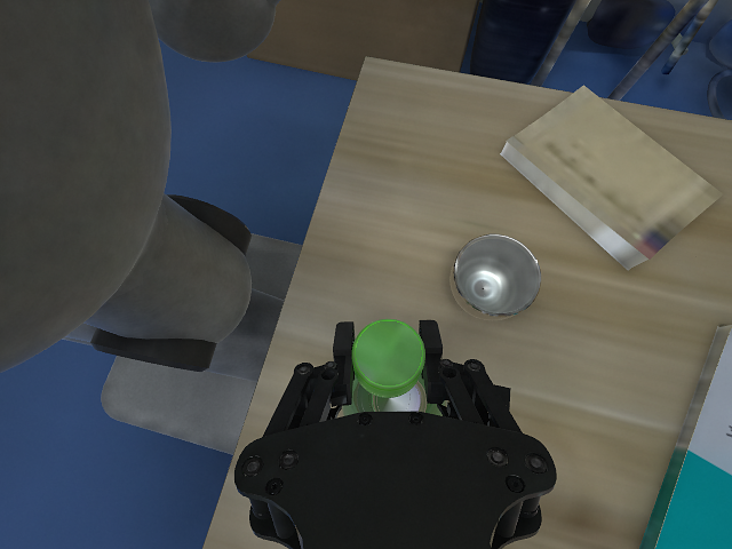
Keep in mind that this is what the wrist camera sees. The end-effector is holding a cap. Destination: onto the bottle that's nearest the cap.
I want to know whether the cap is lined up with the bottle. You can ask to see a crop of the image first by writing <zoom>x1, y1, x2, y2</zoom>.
<zoom>290, 250, 490, 450</zoom>
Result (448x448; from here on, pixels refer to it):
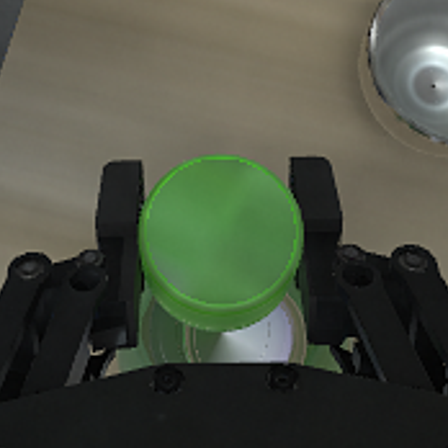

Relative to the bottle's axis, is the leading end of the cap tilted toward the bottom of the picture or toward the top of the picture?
down

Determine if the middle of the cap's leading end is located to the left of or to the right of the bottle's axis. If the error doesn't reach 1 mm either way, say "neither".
left

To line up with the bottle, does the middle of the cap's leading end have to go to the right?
yes

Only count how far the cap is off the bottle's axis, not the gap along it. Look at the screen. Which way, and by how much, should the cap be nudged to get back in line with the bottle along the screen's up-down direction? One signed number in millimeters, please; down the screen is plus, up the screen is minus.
+15.9 mm

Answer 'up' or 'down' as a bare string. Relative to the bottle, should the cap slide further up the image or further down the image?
down

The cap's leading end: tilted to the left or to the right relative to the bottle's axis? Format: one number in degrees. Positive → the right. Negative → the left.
1
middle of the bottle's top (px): (247,337)
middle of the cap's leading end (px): (218,252)
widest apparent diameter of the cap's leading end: 156 px
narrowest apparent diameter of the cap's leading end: 153 px
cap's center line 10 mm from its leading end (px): (218,239)
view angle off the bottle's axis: 3°
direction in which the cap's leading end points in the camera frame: [0.05, 0.45, 0.89]
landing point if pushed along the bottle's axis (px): (217,259)
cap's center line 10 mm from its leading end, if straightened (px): (219,247)
